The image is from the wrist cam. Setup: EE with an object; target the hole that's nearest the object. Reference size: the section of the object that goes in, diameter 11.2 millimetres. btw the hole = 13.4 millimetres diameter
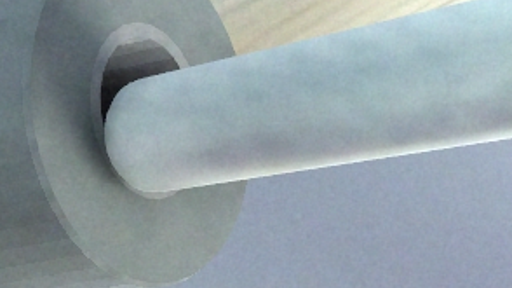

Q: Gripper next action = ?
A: Swing the object's rear end 3° away from the camera, pivoting on its leading end. Shift the object 2.2 mm up in the image and 4.5 mm away from the camera. Then slide it straight in.
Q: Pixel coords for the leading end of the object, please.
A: (135, 138)
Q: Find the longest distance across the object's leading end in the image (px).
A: 113 px
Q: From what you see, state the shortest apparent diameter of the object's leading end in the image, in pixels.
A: 75 px
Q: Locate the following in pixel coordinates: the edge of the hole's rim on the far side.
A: (192, 102)
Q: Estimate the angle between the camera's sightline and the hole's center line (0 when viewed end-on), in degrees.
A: 54°
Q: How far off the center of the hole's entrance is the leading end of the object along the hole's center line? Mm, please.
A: 1.4 mm
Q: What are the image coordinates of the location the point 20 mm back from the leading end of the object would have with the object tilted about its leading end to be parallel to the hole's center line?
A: (332, 99)
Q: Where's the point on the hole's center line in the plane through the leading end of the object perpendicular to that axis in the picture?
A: (161, 107)
